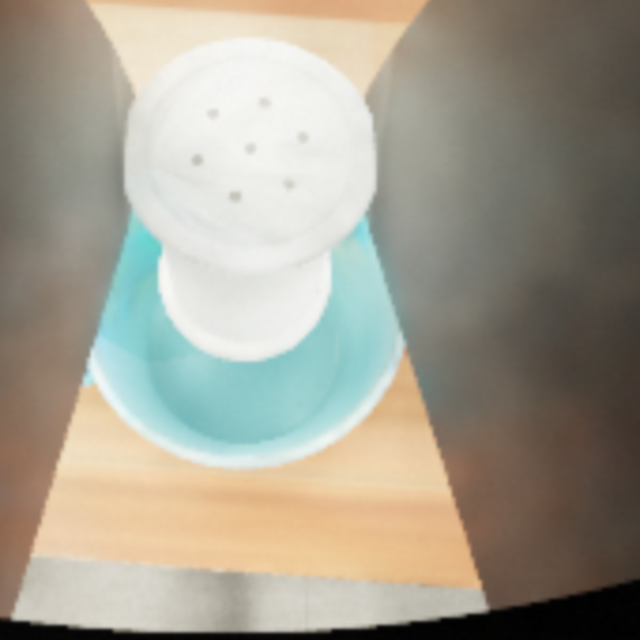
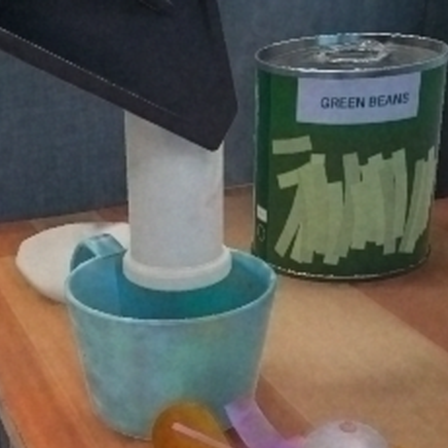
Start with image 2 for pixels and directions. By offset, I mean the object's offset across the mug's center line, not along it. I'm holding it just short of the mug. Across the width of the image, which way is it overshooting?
To the right.
